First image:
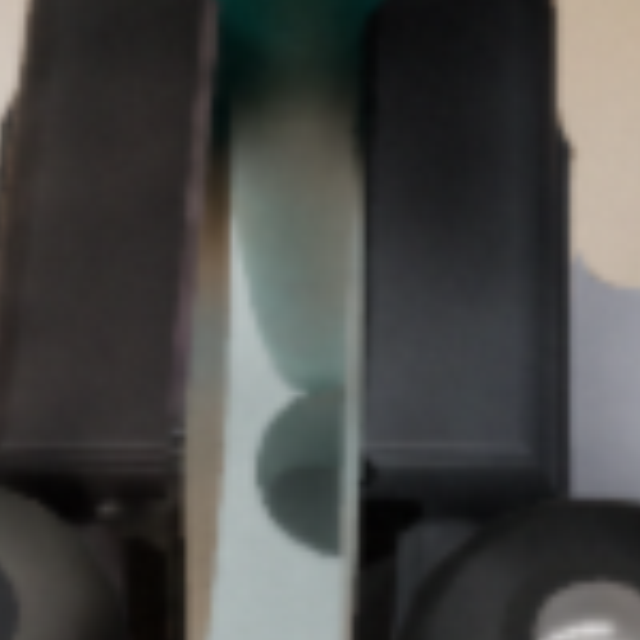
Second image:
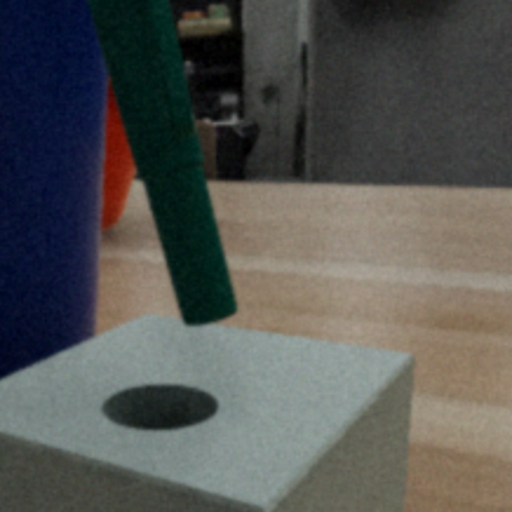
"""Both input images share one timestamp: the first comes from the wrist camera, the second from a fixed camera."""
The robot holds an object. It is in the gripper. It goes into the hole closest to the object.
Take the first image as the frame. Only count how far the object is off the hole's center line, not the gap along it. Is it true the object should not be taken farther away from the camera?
Yes

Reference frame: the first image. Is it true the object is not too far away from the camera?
No

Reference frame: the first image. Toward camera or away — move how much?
4.1 mm toward the camera.

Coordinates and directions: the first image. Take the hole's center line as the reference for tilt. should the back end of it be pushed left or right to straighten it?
right

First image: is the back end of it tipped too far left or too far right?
left

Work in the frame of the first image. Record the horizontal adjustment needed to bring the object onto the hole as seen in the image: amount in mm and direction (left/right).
4.5 mm right

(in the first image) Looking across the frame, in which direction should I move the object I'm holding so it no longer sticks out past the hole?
To the right.

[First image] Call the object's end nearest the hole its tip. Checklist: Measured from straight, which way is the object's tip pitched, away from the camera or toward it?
The tip is pitched 16° away from the camera.
